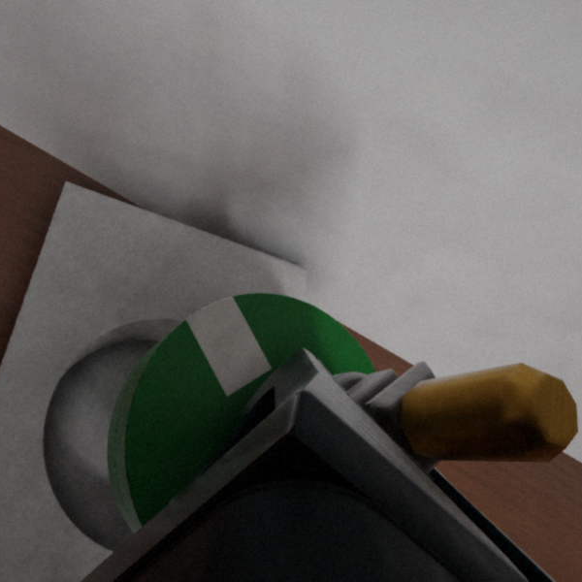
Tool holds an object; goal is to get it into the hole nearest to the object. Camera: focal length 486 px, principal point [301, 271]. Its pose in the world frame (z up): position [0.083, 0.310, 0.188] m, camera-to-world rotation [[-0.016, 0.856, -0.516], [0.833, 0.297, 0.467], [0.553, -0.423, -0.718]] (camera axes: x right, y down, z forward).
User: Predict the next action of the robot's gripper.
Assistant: Swing the object's back end 5 degrees toward the top of the picture and 9 degrees further from the camera, pivoting on its leading end. Shift the object 10.8 mm toward the top of the picture and 7.2 mm nearer to the camera. Then guide it straight in.
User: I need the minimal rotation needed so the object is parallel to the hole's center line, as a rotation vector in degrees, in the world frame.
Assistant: [-5, -9, 0]
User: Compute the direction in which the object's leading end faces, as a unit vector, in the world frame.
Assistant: [-0.16, 0.09, -0.98]
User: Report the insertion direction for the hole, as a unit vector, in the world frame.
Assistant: [0.00, 0.00, -1.00]
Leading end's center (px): [236, 435]
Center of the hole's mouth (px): [171, 426]
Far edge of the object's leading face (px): [330, 391]
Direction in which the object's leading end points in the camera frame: [-0.47, 0.31, 0.83]
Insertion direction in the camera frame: [-0.55, 0.42, 0.72]
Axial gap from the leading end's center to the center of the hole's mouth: 25.2 mm
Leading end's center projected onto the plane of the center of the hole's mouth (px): [202, 449]
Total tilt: 10 degrees
